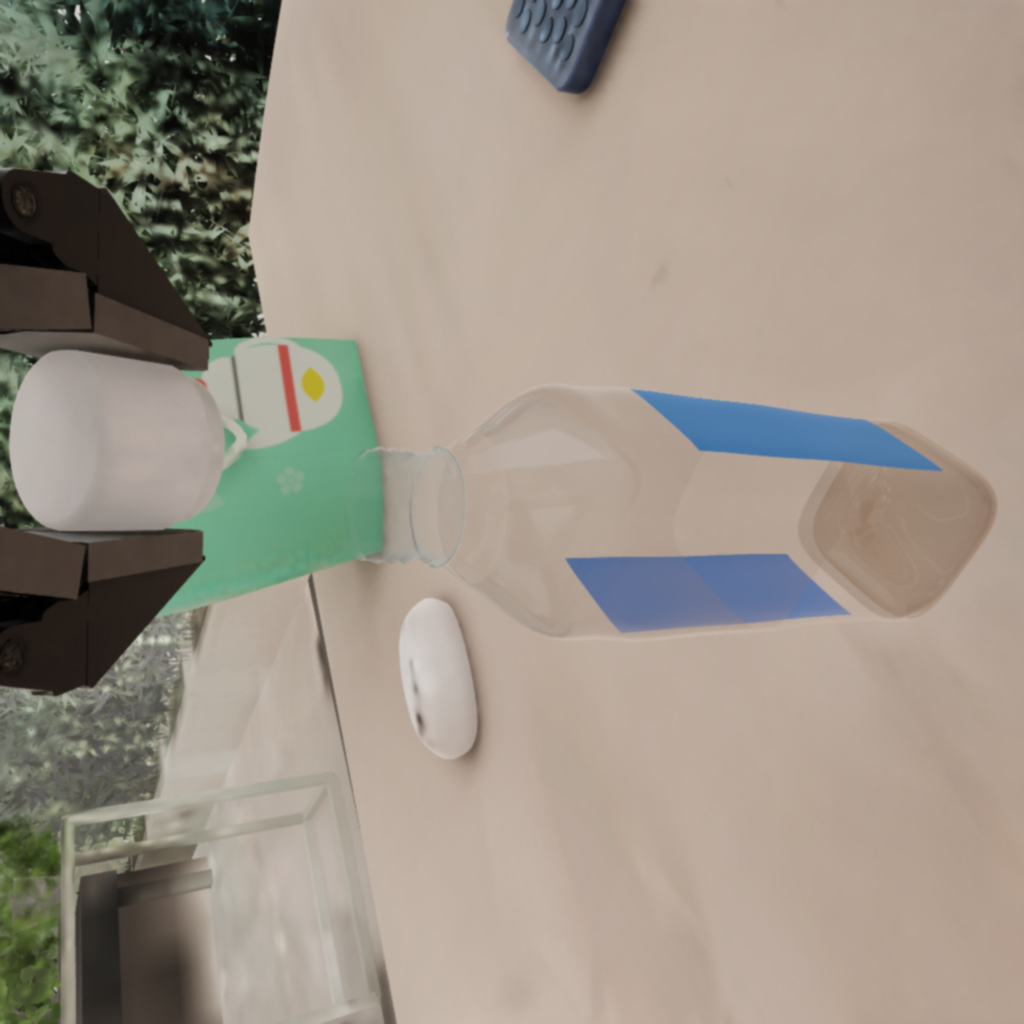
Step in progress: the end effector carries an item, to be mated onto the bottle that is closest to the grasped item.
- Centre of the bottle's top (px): (371, 505)
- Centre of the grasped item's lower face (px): (178, 448)
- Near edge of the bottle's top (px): (394, 507)
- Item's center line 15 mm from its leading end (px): (105, 443)
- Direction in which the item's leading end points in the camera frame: [0.54, 0.00, 0.84]
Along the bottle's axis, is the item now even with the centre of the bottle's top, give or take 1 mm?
No
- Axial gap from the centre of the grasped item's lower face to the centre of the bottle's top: 41.5 mm
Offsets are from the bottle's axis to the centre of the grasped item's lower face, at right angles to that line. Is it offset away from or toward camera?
Toward
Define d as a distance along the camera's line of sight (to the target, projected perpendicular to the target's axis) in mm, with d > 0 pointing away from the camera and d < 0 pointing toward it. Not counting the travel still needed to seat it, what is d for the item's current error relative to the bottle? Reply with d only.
-1.9
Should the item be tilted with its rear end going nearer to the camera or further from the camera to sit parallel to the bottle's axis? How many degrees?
27° further
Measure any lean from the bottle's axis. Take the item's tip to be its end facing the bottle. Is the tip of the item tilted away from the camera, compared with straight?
Yes
